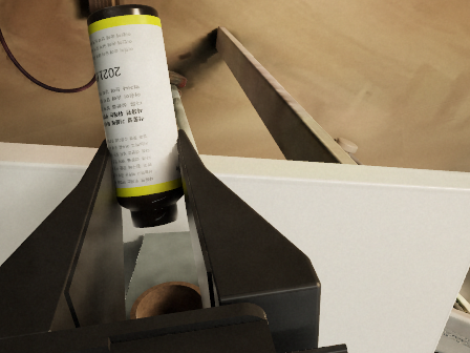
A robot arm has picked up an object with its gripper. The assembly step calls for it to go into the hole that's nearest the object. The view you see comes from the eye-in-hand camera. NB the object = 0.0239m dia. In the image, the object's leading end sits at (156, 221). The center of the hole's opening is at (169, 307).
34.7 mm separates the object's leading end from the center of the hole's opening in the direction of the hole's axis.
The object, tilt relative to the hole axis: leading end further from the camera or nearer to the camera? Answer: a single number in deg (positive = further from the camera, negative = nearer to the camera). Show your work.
If it were straight, the object would be seen about 58° from end-on
It's seen about 78° from end-on
Its tail end leans 78 - 58 = 20° further from the camera, so its leading end points nearer to the camera
=> -20
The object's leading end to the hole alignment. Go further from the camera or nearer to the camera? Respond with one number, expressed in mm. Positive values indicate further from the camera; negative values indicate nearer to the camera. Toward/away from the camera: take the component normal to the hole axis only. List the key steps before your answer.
Leading end at (156, 221), hole at (169, 307)
Gap along the axis ≈ 34.7 mm
Pushed straight in, it lands at (168, 300)
Its miss has a component of 7.7 px further from the camera
Scale that way ≈ 1.9 px/mm
Offset = 7.7 / 1.9 = 4.1 mm
=> -4.1
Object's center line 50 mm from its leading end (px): (132, 75)
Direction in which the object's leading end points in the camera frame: [0.15, 0.99, 0.07]
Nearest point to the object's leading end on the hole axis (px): (156, 227)
